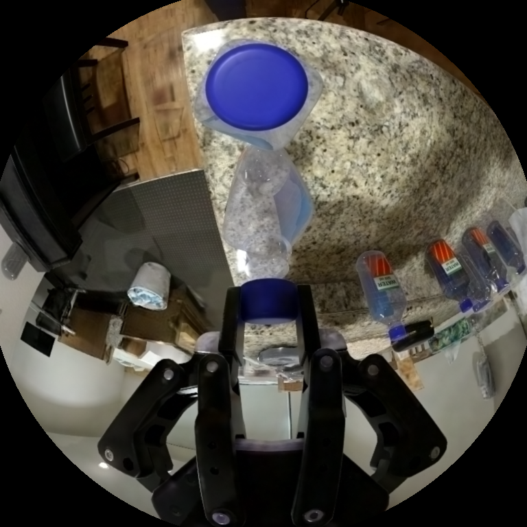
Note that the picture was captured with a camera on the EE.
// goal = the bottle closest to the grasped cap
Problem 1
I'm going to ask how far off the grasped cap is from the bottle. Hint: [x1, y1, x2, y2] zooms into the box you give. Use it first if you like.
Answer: [190, 230, 320, 360]
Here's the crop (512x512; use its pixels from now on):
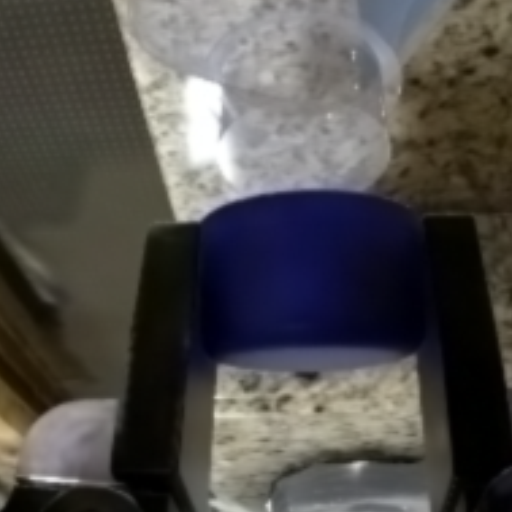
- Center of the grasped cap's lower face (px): (309, 228)
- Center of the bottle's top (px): (304, 156)
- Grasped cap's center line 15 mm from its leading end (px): (312, 335)
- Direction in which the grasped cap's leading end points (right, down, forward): [-0.02, -0.90, 0.43]
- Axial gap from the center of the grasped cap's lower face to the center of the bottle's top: 12.7 mm
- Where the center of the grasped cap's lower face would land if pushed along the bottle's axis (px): (306, 156)
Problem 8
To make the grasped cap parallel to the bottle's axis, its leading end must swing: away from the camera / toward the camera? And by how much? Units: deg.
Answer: Away, 15°
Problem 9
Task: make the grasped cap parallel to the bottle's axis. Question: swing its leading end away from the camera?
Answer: Yes
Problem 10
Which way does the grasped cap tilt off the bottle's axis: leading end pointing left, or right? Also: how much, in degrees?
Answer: Right, 1°
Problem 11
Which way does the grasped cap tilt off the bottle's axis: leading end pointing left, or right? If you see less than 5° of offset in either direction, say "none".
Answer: none
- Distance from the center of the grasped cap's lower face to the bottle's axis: 0.4 mm
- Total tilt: 15°
